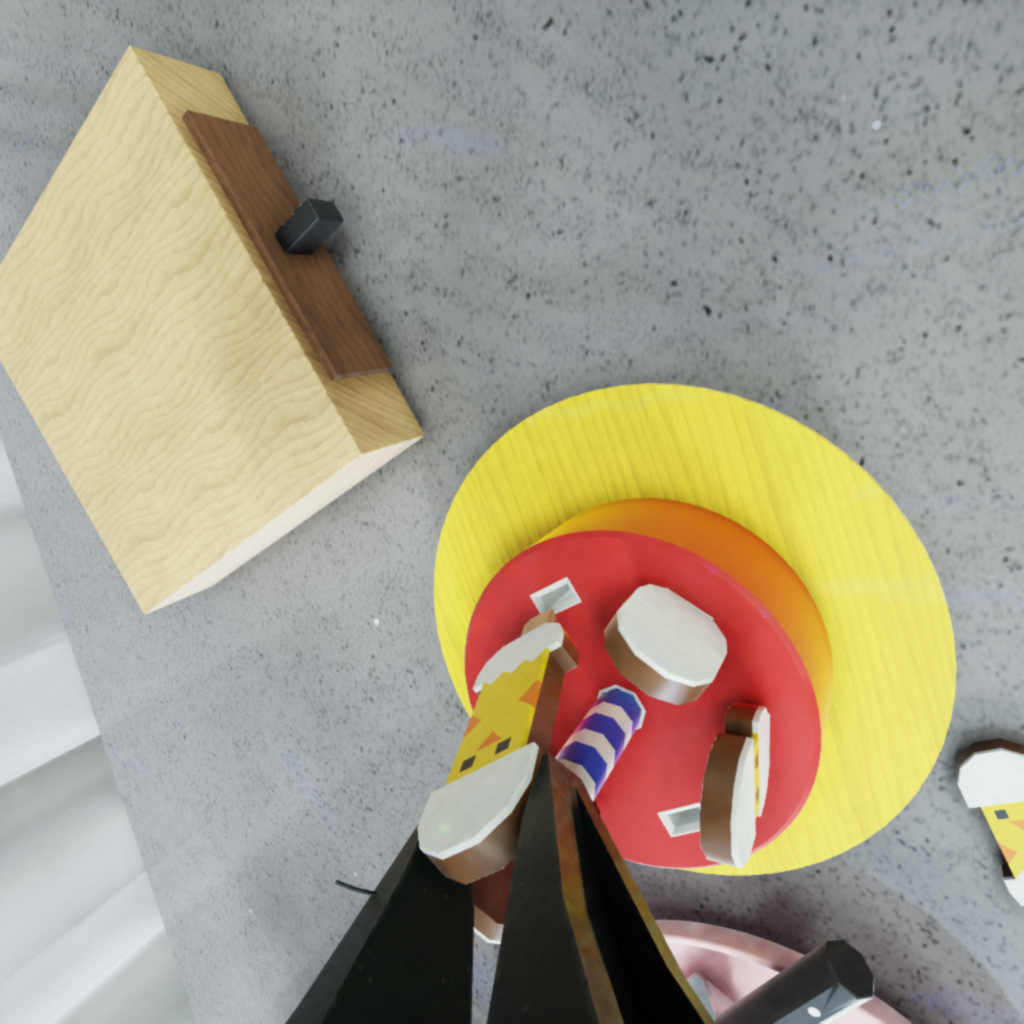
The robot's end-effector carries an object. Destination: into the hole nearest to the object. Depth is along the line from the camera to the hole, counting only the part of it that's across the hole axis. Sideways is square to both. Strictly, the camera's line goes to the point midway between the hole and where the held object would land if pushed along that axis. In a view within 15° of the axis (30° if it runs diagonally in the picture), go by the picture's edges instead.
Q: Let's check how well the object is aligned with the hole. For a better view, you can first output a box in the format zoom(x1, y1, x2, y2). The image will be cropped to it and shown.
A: zoom(460, 540, 620, 700)
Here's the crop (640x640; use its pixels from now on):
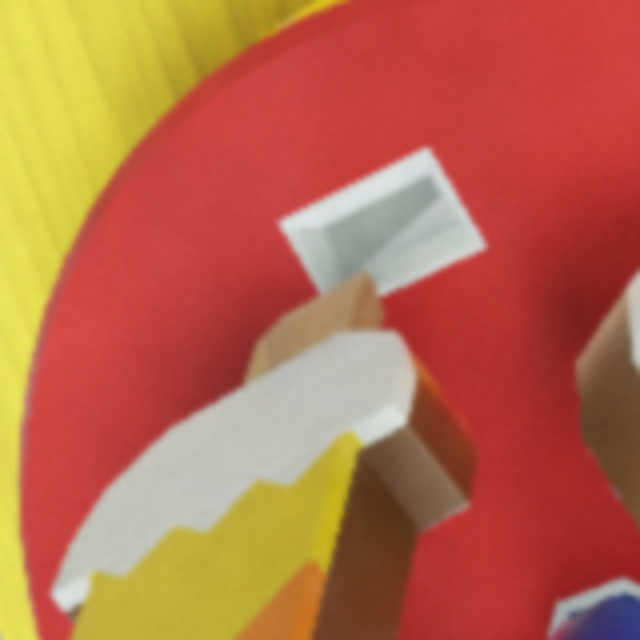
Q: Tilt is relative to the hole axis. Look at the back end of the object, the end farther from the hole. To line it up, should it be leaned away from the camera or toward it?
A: Away
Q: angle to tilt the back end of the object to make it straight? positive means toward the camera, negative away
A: -8°
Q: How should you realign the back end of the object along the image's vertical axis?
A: Tilt it up
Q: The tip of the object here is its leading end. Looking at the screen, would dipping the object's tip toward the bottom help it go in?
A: Yes
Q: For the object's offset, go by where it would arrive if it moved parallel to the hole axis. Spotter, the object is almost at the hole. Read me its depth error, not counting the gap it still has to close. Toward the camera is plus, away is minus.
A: -2.5 mm
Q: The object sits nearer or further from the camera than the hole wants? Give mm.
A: Further, 2.5 mm.
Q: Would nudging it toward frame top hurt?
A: No
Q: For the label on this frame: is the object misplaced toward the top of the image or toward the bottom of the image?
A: Bottom
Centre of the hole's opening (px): (380,234)
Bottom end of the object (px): (328,300)
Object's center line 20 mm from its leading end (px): (282,459)
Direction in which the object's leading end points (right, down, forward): [0.18, -0.36, 0.91]
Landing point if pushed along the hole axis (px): (368,264)
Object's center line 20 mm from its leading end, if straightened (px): (192,422)
